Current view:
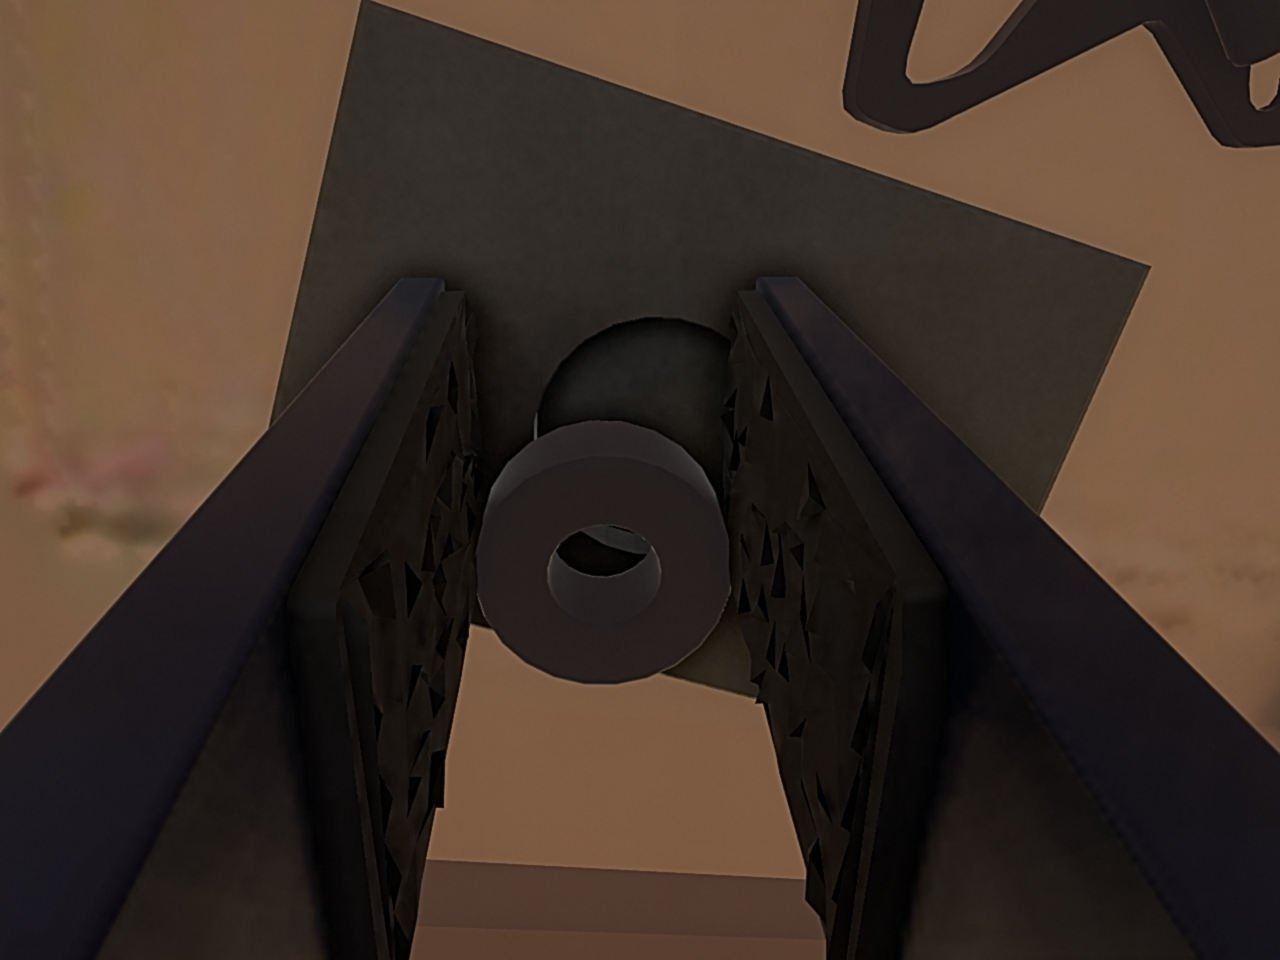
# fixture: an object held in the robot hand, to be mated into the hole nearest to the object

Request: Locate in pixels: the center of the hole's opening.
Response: [656, 439]
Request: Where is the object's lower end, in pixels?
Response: [602, 529]
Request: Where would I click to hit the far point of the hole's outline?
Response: [670, 553]
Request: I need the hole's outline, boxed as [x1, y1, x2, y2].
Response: [534, 316, 778, 554]
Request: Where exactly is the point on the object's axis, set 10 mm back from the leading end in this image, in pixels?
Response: [604, 579]
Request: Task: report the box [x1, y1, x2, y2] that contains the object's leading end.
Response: [484, 418, 720, 630]
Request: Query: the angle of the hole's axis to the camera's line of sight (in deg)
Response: 15
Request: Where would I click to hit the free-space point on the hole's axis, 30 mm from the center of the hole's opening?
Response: [684, 549]
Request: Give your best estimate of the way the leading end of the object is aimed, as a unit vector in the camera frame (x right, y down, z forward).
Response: [-0.05, -0.39, 0.92]
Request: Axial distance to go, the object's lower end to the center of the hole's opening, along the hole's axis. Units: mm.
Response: 3.7 mm
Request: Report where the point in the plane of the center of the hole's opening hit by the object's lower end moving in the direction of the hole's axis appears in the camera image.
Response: [602, 516]
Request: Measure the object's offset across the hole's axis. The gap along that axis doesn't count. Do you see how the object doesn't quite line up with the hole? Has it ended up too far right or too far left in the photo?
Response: It's ended up too far left.
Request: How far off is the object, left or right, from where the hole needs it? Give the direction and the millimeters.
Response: 6.4 mm left
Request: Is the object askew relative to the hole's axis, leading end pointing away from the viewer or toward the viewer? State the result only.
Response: toward
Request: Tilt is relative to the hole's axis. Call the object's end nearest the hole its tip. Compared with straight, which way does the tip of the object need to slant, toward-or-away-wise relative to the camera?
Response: Away from the camera
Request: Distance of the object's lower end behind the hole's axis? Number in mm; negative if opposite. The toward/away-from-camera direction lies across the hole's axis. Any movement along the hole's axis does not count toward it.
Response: 7.2
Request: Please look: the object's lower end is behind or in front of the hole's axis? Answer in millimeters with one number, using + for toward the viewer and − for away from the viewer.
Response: -7.2
